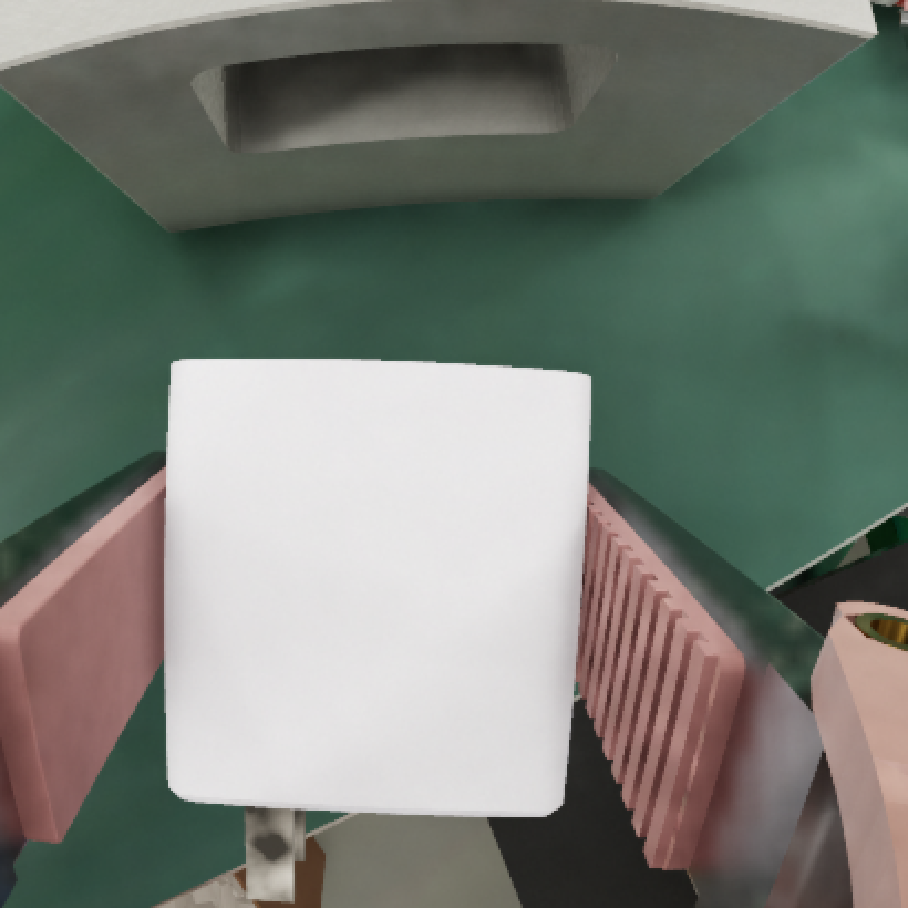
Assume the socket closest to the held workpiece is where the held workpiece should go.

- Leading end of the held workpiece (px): [382, 381]
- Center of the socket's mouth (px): [404, 98]
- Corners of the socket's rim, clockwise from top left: [183, 72], [627, 46], [567, 133], [231, 157]
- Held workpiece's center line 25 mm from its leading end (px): [374, 578]
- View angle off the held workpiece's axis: 81°
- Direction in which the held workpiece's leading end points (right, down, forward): [0.04, -0.99, -0.15]
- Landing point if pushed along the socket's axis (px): [356, 100]
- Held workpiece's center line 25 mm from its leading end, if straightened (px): [399, 575]
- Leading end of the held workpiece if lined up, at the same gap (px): [431, 377]
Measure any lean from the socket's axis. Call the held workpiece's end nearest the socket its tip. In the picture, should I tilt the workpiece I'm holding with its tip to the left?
Yes
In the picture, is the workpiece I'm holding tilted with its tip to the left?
No
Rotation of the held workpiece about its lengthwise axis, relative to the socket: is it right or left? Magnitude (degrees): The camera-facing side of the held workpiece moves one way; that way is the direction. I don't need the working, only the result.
1° left
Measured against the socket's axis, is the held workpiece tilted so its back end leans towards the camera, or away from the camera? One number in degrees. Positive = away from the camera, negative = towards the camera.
-6
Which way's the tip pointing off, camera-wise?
Away from the camera.
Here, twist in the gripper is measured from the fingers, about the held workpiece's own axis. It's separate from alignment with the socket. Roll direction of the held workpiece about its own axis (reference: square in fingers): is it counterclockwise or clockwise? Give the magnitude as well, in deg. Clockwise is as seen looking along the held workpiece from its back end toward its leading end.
1° counterclockwise
